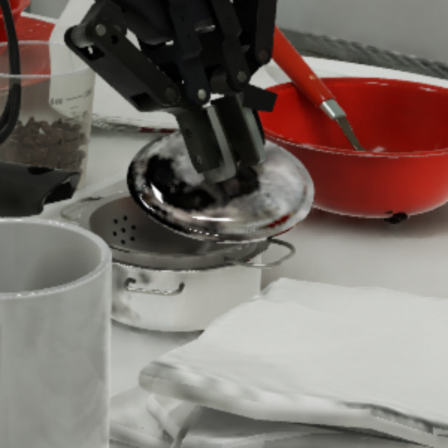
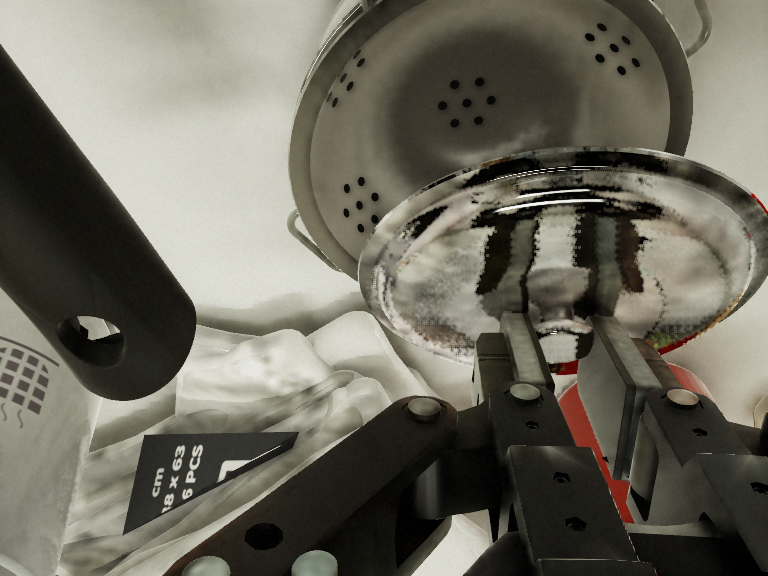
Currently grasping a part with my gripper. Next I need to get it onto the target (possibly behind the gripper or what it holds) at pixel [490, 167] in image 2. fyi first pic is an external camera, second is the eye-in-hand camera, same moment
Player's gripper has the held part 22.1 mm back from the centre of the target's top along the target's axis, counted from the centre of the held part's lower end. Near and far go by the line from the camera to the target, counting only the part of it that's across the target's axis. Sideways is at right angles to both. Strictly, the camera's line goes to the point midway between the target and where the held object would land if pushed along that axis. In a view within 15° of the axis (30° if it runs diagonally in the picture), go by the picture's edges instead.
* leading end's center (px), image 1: (220, 184)
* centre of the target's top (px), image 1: (175, 219)
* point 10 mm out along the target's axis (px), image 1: (175, 201)
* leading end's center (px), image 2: (553, 282)
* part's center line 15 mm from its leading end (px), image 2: (558, 336)
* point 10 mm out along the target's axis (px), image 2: (498, 190)
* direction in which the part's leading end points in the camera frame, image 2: [0.05, -0.85, 0.52]
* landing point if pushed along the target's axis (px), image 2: (531, 226)
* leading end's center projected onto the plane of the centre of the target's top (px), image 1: (219, 224)

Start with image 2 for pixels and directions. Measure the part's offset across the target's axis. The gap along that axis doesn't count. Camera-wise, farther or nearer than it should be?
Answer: Farther

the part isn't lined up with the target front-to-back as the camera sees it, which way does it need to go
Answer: forward, toward the camera

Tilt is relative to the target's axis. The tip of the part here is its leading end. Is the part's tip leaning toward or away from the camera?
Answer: It's leaning toward the camera.

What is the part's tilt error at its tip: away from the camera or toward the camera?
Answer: The tip is off by 11.0° toward the camera.

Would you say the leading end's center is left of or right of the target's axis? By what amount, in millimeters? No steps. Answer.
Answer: right, 4 mm

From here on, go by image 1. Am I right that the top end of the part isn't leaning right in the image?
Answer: No

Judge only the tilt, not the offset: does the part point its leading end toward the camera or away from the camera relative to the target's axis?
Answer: away

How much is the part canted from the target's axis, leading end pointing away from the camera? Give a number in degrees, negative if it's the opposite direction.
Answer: 16.7
